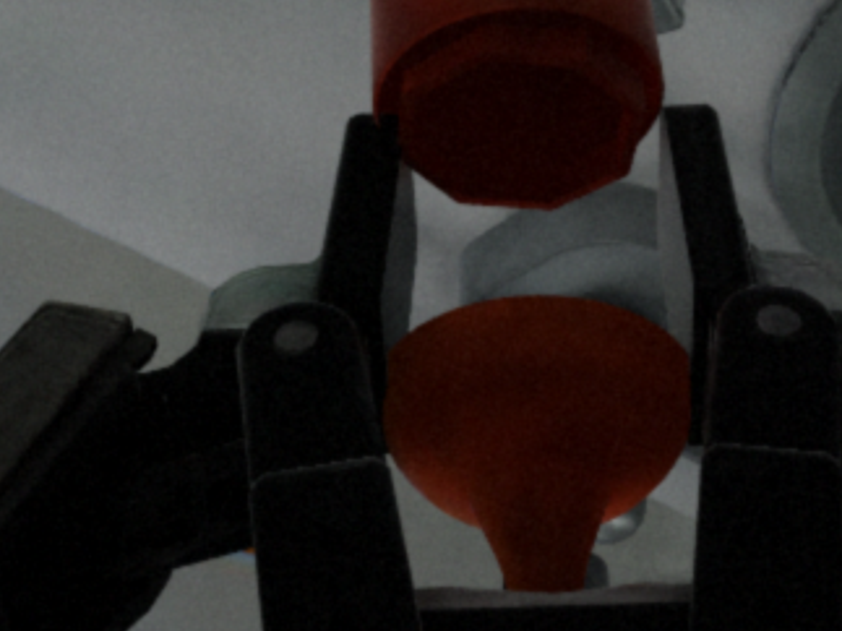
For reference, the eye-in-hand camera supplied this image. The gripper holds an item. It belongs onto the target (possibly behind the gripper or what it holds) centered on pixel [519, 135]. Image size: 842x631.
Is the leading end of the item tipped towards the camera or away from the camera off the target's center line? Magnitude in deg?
away, 4°

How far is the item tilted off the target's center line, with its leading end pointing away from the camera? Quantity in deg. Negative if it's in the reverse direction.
4

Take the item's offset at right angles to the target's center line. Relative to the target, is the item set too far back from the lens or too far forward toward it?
Too far back from the lens, 11 mm.

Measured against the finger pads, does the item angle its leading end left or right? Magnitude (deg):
right, 1°

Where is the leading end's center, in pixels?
[536, 390]

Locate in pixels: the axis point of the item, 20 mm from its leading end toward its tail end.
[535, 557]

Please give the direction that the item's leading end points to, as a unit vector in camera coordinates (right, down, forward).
[0.00, -0.69, 0.72]

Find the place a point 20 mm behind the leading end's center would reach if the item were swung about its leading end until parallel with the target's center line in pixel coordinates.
[537, 564]

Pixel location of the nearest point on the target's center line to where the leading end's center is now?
[519, 335]

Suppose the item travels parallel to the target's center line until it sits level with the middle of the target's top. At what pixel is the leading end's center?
[534, 194]
